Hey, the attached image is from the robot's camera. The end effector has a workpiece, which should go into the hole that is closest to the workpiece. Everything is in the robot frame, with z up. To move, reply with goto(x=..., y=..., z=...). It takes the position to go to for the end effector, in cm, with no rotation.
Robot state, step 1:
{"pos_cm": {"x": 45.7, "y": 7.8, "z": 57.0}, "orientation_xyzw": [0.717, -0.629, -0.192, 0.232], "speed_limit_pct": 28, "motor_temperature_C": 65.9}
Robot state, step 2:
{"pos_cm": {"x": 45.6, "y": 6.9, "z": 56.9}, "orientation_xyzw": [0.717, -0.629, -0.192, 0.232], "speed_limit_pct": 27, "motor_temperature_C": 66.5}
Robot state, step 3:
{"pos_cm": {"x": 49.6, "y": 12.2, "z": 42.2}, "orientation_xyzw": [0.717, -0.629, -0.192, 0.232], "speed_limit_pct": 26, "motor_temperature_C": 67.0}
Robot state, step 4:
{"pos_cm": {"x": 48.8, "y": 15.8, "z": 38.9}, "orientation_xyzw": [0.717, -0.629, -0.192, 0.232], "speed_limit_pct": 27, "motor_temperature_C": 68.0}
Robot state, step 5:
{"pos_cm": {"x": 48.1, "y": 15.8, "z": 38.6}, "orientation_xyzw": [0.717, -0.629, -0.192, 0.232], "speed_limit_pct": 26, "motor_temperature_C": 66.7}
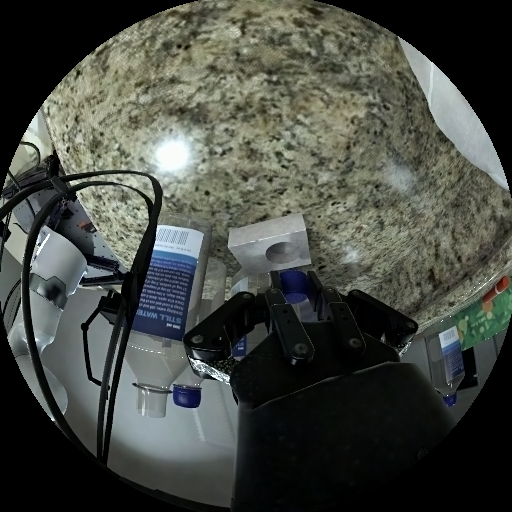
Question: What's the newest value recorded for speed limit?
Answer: 26%

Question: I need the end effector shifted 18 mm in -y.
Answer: goto(x=48.1, y=14.0, z=38.6)

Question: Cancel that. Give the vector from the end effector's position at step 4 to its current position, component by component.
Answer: {"x": -0.7, "y": 0.0, "z": -0.3}
